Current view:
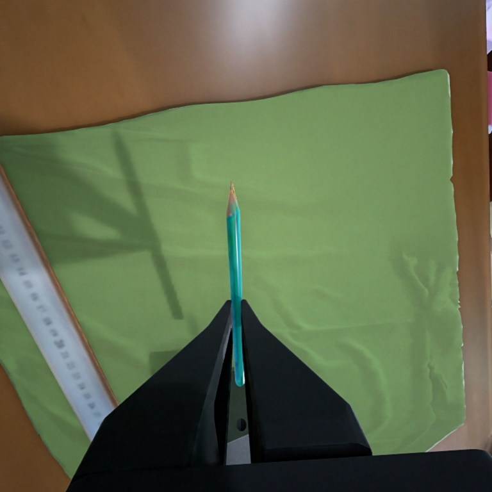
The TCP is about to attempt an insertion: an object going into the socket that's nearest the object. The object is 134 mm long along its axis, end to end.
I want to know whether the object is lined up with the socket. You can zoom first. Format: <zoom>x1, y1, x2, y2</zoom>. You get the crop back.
<zoom>170, 330, 320, 480</zoom>
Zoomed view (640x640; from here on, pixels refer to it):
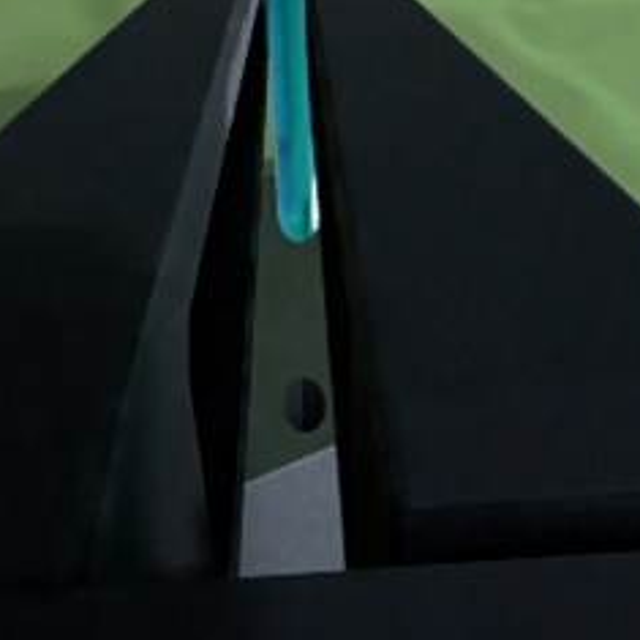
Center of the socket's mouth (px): (304, 404)
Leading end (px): (298, 221)
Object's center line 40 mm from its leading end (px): (290, 37)
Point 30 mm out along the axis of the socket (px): (300, 245)
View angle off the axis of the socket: 39°

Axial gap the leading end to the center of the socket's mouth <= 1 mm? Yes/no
No
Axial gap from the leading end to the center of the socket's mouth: 0.0327 m
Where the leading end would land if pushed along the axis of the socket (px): (302, 392)

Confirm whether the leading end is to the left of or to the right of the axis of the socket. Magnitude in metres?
Left, 0.0002 m

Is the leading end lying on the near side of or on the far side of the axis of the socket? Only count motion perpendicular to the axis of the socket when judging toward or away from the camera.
Far side

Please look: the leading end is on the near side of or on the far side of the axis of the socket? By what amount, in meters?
Far side, 0.0018 m

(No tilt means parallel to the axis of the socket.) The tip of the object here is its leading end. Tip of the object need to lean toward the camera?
Yes

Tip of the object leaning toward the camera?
No
